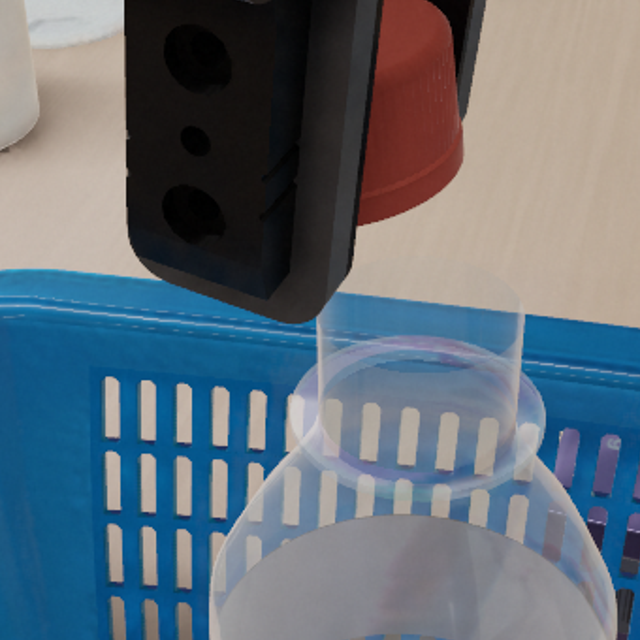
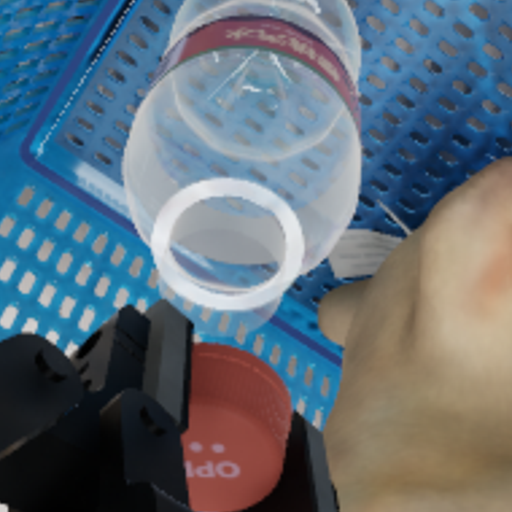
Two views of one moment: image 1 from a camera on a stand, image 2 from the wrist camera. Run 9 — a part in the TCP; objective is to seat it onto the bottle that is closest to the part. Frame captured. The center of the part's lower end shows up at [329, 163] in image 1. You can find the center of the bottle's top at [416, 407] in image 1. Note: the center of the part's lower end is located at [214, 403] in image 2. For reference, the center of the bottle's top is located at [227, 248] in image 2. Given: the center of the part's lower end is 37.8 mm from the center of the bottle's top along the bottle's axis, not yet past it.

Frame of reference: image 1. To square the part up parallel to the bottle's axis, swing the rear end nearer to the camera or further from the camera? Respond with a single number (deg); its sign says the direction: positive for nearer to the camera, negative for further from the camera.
1

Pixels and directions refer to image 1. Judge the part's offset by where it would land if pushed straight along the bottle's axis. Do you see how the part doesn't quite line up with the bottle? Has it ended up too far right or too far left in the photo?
It's ended up too far left.

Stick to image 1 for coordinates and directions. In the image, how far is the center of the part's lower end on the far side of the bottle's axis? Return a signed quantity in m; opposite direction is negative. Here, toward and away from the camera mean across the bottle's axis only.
-0.0057

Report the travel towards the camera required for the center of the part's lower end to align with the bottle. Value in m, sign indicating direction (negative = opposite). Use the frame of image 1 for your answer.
-0.0057
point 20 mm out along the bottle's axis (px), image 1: [421, 274]
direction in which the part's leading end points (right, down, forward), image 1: [0.13, 0.82, 0.56]
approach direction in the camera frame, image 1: [0.03, 0.81, 0.58]
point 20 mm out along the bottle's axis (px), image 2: [217, 298]
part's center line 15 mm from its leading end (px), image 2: [201, 461]
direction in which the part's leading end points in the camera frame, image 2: [0.14, -0.58, 0.80]
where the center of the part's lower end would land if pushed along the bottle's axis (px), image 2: [232, 297]
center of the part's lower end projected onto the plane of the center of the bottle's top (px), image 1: [332, 435]
